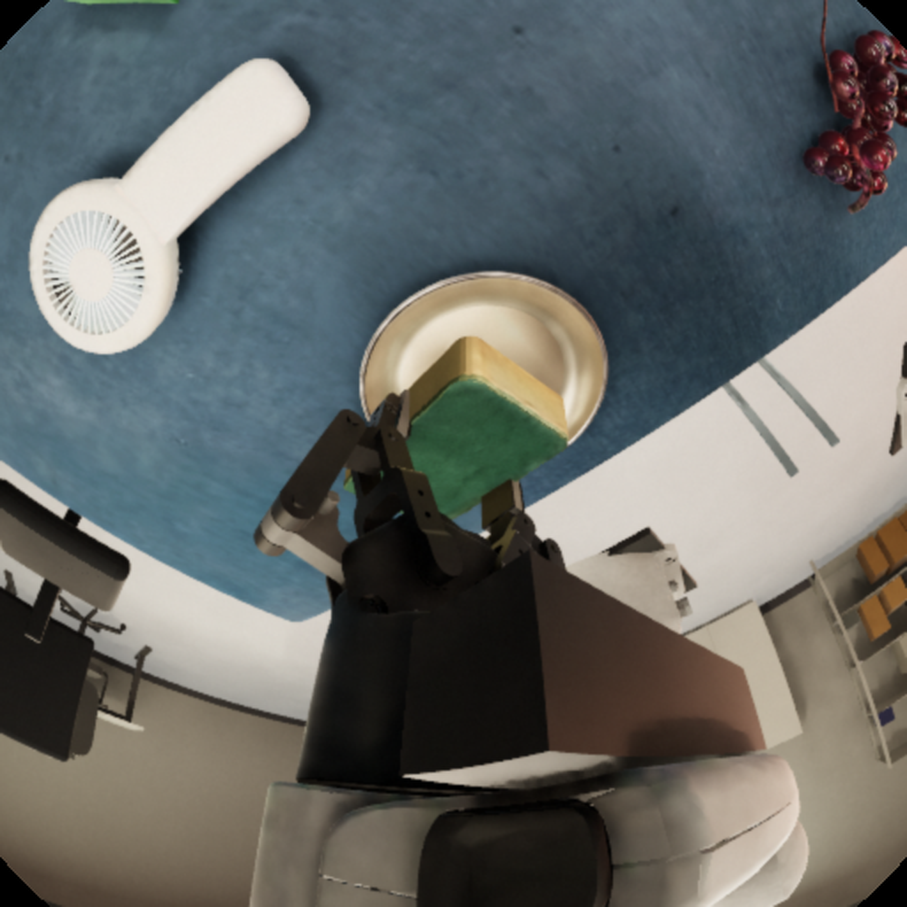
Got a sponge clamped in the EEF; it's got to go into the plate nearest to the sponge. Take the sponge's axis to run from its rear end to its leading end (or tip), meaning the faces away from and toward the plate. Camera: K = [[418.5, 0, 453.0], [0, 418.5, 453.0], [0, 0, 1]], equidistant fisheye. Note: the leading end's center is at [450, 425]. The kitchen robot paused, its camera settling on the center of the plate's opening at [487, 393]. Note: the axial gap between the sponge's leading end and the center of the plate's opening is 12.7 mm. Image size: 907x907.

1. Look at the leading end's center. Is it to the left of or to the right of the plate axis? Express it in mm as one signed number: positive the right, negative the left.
-22
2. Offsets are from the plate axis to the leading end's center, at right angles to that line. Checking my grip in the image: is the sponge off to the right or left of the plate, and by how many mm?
Left, 22 mm
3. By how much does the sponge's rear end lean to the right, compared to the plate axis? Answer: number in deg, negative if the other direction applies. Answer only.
-6
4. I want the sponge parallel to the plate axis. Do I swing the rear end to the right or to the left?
right
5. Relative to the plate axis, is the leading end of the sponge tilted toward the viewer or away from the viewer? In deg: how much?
7 degrees toward
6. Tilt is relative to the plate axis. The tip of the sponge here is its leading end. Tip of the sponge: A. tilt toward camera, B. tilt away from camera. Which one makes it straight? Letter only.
B
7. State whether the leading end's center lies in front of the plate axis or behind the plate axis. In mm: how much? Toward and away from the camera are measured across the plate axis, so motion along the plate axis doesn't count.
8 mm behind
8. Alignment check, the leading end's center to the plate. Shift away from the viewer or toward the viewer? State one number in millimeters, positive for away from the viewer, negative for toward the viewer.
-8
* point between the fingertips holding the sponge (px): [451, 441]
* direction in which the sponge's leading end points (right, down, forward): [0.02, -0.79, 0.62]
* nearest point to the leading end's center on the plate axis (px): [490, 407]
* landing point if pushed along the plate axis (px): [449, 411]
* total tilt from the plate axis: 9 degrees
